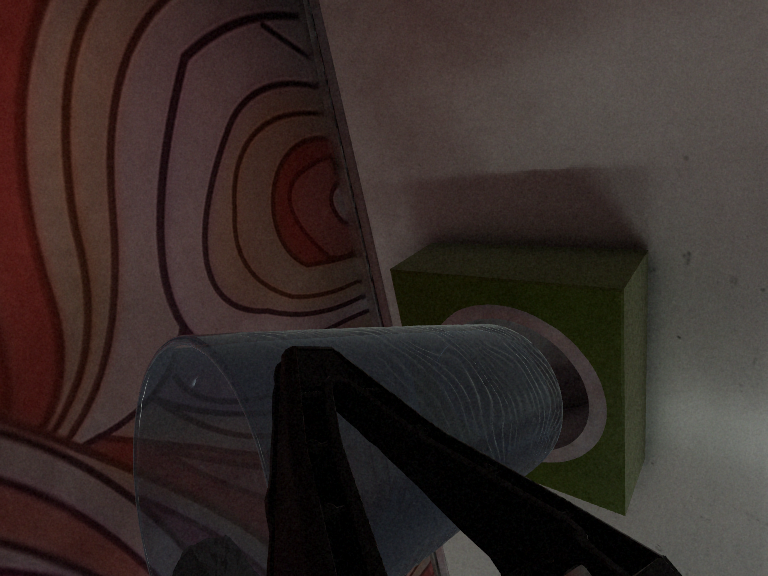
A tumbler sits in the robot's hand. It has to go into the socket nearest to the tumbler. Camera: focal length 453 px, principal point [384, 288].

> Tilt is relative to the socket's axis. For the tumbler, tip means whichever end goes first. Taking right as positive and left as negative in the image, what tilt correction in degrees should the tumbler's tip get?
-16°
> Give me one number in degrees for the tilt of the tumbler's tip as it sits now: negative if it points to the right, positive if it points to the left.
-16°
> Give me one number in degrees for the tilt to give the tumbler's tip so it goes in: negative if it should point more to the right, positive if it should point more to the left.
+16°
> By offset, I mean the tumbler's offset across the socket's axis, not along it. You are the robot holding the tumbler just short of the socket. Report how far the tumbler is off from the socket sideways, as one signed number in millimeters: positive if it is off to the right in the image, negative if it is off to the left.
-3 mm
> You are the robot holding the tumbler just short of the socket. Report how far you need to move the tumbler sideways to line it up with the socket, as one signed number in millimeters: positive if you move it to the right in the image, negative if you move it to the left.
+3 mm
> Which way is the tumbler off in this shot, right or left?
It's off to the left.
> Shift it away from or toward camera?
Away
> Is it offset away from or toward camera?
Toward
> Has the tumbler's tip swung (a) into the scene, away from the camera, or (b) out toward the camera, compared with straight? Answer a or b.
a
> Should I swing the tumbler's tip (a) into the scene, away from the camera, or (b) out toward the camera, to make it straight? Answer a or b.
b
